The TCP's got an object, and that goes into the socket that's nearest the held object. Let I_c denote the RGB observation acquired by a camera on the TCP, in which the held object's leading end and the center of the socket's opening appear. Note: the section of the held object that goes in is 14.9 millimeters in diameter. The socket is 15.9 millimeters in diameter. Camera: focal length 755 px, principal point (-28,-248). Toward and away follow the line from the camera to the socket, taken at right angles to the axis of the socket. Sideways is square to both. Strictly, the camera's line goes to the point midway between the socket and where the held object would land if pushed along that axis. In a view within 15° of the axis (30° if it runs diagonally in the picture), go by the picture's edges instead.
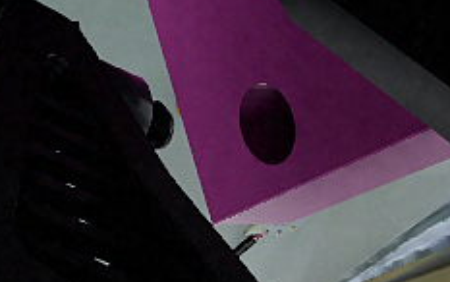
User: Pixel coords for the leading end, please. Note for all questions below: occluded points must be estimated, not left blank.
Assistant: (161,129)

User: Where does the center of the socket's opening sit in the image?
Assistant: (266,123)

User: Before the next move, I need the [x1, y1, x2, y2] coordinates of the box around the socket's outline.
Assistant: [239, 83, 295, 165]

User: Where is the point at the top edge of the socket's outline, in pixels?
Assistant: (261,82)

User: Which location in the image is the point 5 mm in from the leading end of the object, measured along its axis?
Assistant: (141,120)

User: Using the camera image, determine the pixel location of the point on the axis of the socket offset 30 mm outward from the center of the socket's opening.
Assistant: (153,118)

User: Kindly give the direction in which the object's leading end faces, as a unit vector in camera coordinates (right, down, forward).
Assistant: [0.84, 0.47, 0.26]

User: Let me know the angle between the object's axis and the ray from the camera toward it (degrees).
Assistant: 52.1

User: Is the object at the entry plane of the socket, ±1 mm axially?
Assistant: no

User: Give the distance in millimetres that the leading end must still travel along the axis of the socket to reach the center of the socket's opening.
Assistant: 28.4 mm

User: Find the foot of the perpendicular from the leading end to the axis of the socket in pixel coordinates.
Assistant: (160,119)

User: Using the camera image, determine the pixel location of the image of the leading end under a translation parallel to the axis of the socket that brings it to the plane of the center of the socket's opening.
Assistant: (267,133)

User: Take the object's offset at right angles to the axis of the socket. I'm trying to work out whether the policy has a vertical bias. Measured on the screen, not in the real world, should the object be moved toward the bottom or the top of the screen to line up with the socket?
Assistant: Top

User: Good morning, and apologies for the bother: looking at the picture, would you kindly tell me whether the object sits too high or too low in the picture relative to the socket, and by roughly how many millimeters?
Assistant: Too low, by 1.9 mm

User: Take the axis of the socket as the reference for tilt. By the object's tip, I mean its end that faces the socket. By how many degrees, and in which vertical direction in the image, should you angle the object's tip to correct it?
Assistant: 16.4° up

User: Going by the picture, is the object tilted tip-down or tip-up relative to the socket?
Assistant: tip-down

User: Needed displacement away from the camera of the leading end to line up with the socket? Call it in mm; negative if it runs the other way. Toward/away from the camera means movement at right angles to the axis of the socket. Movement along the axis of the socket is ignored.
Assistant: 0.1

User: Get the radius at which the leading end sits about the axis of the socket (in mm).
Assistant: 1.9
